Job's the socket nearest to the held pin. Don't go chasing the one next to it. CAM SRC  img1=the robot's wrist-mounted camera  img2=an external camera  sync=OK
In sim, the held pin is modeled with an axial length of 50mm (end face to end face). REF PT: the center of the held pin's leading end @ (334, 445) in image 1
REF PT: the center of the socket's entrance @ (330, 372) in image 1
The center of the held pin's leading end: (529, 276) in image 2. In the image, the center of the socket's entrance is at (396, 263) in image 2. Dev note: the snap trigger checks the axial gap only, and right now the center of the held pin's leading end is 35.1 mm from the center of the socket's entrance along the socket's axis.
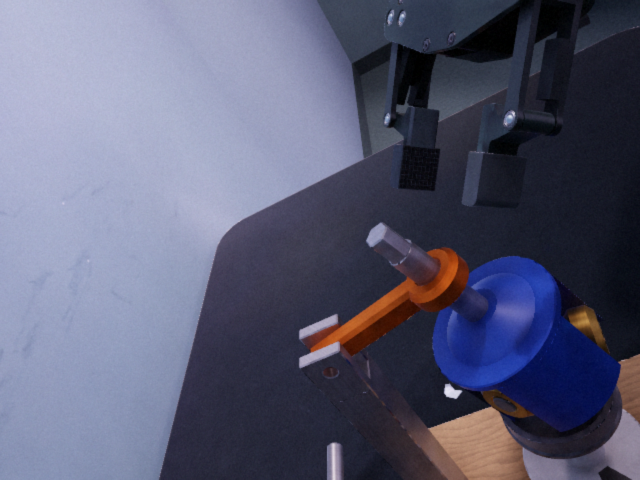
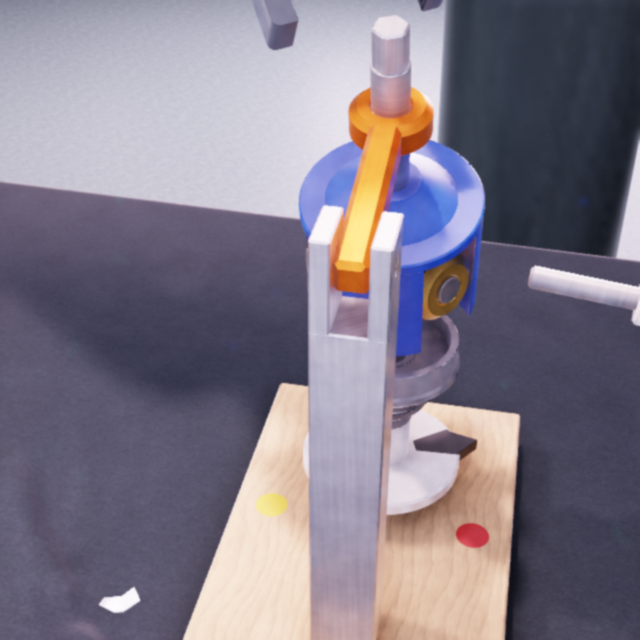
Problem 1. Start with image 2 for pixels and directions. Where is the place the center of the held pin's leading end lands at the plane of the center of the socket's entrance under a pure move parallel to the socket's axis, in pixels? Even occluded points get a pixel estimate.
(397, 260)

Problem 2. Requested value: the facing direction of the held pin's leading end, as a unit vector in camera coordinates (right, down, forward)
[-0.96, -0.22, 0.18]

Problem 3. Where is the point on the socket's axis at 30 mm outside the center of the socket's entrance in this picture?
(509, 276)

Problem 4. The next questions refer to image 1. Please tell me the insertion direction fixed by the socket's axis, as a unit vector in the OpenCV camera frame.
[-0.02, -0.60, 0.80]

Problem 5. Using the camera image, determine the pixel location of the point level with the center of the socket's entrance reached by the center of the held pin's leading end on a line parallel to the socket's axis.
(331, 371)

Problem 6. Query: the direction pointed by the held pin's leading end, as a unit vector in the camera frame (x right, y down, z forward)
[0.01, -0.67, 0.74]

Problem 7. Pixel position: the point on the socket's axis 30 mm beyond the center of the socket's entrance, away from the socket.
(333, 434)

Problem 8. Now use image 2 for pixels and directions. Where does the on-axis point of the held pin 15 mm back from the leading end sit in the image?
(586, 288)

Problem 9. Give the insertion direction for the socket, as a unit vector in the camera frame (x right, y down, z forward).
[-0.98, -0.12, 0.17]

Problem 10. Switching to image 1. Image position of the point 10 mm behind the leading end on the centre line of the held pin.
(335, 471)

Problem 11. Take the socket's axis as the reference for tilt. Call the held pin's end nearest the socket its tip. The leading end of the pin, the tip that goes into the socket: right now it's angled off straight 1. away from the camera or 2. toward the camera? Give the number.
2

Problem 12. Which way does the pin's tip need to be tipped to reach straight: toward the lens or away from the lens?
Away from the lens, by 5°.

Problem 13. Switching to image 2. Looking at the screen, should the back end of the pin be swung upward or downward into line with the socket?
upward

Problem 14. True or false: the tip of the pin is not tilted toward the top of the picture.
False
